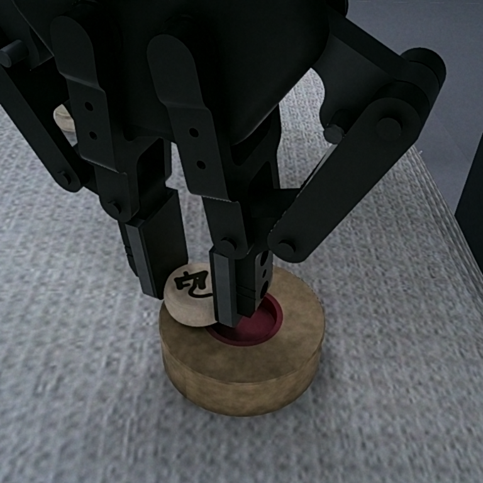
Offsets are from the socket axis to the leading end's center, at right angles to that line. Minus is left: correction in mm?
16.0 mm
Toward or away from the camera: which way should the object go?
Toward the camera
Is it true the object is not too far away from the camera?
No
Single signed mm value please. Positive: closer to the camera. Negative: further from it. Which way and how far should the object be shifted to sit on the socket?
1.0
